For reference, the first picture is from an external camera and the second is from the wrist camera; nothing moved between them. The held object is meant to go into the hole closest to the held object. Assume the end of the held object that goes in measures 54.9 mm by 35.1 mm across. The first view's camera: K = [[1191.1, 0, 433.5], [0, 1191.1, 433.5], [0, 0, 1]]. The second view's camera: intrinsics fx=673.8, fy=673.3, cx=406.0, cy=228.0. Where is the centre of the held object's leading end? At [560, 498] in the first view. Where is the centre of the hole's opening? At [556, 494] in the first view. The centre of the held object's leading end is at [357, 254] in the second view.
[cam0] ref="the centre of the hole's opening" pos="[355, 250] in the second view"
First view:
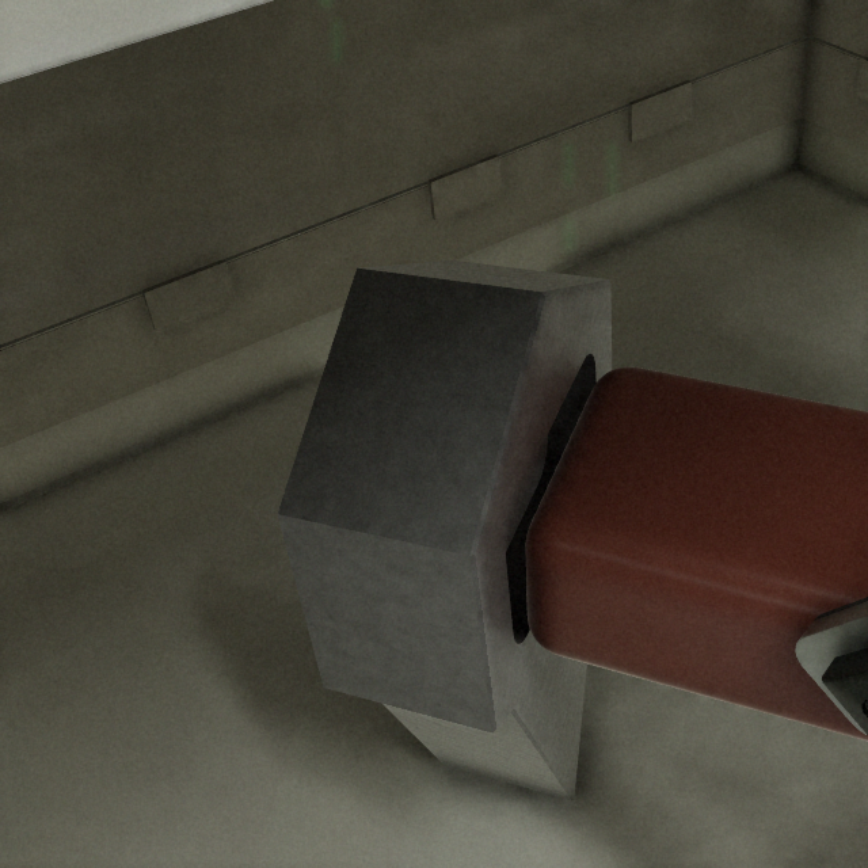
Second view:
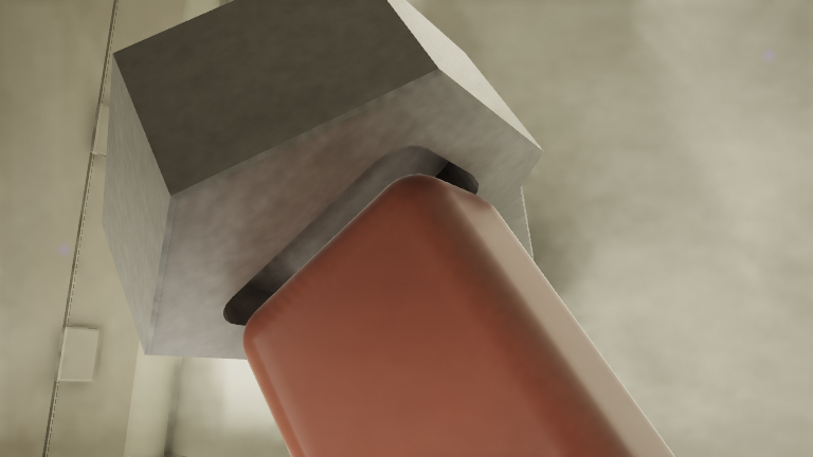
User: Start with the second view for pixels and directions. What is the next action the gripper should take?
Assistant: Swing the held object's tail end 3° toward the viewer, pivoting on its leading end. Shift the held object 0.6 mm toward the viewer. Then slide it straight in.
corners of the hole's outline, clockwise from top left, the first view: [594, 337], [598, 469], [516, 661], [502, 526]
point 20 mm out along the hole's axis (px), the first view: [658, 513]
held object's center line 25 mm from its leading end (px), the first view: [687, 527]
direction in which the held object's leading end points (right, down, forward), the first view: [-0.93, -0.20, 0.32]
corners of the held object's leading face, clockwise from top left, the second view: [237, 320], [401, 164], [470, 193], [323, 323]
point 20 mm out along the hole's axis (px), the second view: [398, 328]
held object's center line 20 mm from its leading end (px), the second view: [402, 333]
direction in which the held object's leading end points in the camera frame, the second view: [-0.49, -0.76, 0.43]
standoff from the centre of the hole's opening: 0.8 mm
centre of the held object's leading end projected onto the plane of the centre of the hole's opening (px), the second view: [355, 252]
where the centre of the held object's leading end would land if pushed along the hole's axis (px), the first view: [556, 497]
